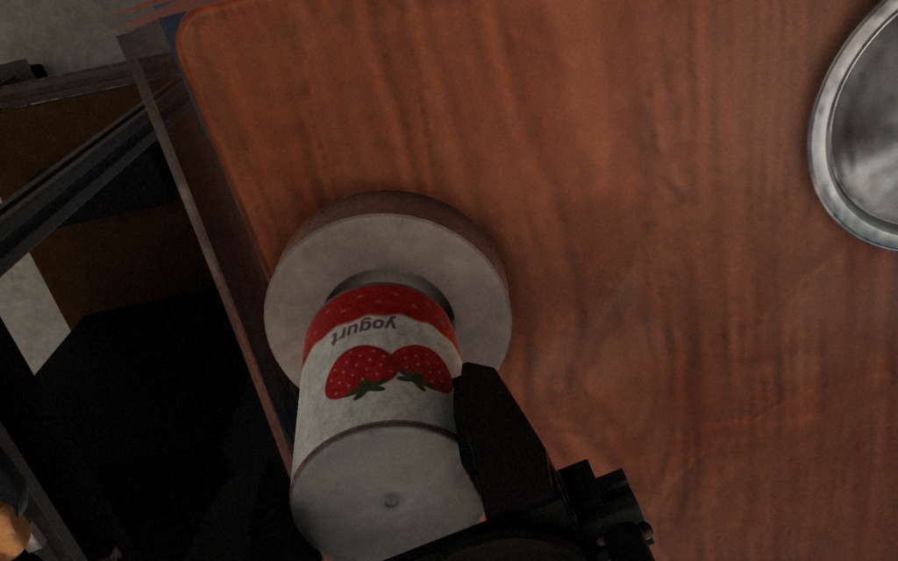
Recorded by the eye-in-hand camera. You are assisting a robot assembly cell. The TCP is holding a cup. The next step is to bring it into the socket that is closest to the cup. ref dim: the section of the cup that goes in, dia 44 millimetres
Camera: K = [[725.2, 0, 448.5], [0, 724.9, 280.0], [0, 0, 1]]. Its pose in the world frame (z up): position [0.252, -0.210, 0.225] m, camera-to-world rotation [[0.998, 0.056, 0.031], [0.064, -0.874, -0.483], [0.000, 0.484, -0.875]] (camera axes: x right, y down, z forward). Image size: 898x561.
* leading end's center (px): [380, 344]
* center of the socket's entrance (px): [388, 327]
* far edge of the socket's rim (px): [380, 381]
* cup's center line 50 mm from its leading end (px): [389, 469]
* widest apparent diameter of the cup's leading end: 149 px
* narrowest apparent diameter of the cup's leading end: 120 px
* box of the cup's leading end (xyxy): [305, 281, 453, 402]
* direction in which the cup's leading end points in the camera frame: [-0.12, -0.51, 0.85]
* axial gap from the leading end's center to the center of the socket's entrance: 28.6 mm

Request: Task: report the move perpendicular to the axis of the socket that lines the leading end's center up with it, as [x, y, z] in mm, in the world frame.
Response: [0.4, -12.4, 0.0]

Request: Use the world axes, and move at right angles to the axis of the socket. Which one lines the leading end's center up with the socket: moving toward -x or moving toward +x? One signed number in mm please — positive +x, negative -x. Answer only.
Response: 0.4

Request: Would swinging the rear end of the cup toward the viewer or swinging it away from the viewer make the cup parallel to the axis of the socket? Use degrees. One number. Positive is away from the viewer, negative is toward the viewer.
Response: -1

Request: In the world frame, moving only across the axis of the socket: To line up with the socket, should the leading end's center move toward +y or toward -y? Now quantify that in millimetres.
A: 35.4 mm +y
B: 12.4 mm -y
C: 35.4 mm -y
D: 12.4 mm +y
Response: B

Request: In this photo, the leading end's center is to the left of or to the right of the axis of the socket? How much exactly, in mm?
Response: left, 1.5 mm

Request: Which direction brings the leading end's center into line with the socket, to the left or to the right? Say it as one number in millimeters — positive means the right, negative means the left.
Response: 1.5

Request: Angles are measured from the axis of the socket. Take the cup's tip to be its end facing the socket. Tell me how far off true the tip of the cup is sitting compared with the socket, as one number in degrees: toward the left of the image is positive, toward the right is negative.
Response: 7°

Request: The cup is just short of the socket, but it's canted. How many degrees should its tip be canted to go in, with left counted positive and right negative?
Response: -7°

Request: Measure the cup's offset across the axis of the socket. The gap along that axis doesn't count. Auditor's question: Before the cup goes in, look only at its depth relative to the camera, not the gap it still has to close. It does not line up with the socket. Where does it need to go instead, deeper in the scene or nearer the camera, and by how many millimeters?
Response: Deeper in the scene, 12.3 mm

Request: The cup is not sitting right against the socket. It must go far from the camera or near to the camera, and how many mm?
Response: Far from the camera, by 12.3 mm.
